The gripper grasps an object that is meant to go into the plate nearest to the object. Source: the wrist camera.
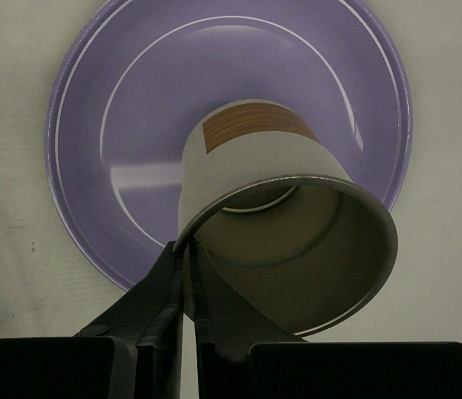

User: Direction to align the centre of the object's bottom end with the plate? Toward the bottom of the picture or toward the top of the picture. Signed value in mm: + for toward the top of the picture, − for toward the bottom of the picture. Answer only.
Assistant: -4.1
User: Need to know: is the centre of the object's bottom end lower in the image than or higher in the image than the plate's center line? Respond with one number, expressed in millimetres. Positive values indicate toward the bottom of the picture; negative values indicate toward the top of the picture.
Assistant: -4.1
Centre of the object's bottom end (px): [247, 160]
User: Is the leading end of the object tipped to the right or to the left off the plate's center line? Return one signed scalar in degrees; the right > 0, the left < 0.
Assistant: +3
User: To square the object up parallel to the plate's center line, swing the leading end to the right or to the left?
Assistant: Left
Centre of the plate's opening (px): [237, 163]
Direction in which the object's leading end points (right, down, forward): [-0.07, -0.57, 0.82]
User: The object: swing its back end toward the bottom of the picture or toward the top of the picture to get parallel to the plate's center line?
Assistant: Up
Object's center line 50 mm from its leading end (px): [266, 222]
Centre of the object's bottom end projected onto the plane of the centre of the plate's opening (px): [243, 155]
